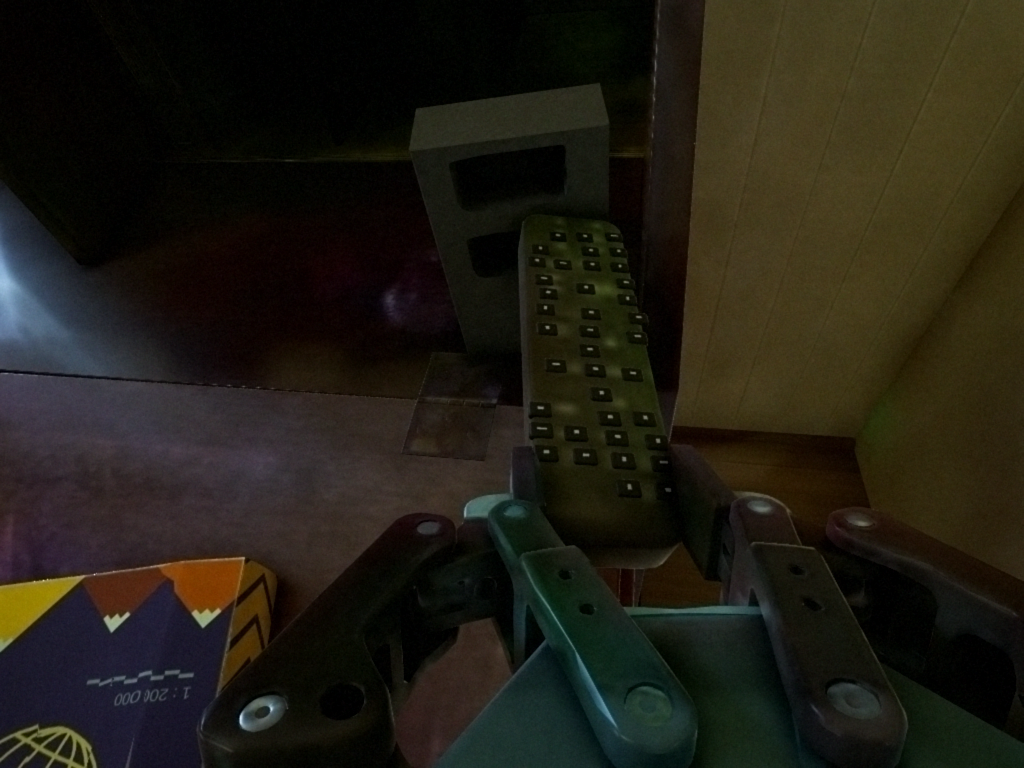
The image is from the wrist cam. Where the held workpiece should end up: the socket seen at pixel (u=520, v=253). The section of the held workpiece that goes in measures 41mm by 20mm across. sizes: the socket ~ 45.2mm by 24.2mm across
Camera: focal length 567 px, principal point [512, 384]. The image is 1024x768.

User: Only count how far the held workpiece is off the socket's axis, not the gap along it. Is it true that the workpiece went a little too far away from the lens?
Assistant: No
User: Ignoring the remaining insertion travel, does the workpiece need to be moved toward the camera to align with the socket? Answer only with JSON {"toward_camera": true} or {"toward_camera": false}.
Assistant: {"toward_camera": false}
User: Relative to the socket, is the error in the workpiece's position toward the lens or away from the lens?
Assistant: Toward the lens
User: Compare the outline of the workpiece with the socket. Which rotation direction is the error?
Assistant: Clockwise
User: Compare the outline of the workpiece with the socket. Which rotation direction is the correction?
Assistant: Counterclockwise
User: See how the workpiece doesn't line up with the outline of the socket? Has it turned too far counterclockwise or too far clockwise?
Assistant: clockwise
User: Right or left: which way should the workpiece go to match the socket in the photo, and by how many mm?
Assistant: Left, 20.6 mm
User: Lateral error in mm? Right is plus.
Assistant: 20.6 mm
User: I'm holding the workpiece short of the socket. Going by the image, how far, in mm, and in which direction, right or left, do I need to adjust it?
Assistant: 20.6 mm, left
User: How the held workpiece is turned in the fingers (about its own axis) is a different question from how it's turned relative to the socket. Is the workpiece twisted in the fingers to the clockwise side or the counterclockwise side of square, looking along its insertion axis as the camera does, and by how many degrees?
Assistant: the clockwise side, 6 degrees
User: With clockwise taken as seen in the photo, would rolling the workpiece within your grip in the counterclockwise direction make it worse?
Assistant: No
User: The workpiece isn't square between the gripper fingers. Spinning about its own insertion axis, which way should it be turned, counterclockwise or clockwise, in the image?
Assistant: counterclockwise
